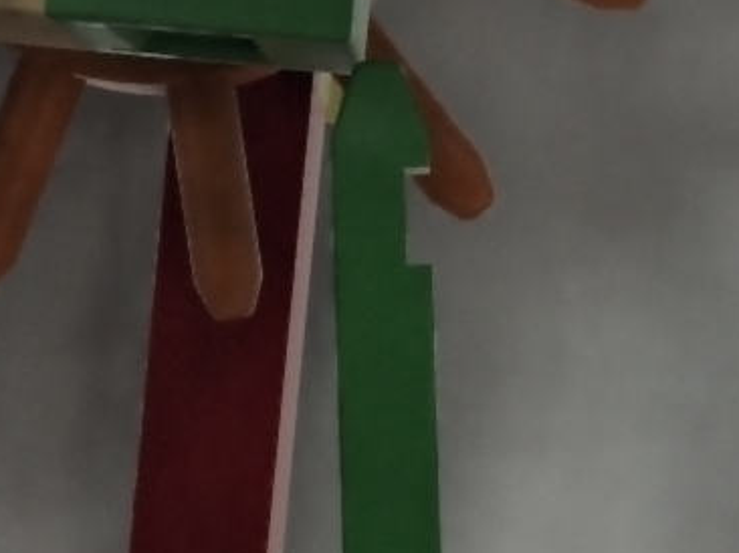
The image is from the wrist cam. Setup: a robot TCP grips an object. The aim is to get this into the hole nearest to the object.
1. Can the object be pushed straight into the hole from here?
Not yet. Swing the object's back end 7° to the left, pivoting on its leading end. Shift the object 10 mm to the left and 3 mm further from the camera. Then guide it straight in.
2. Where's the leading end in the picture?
(377, 61)
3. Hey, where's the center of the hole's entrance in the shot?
(192, 44)
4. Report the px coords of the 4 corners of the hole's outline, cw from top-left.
(120, 28), (242, 39), (258, 58), (146, 48)
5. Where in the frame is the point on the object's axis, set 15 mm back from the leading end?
(386, 355)
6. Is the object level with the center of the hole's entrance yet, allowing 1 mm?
yes
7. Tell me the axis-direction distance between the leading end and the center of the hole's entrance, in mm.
0
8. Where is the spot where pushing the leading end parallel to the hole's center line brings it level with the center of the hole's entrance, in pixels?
(378, 56)
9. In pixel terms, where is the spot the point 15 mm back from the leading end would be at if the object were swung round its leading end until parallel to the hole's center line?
(350, 354)
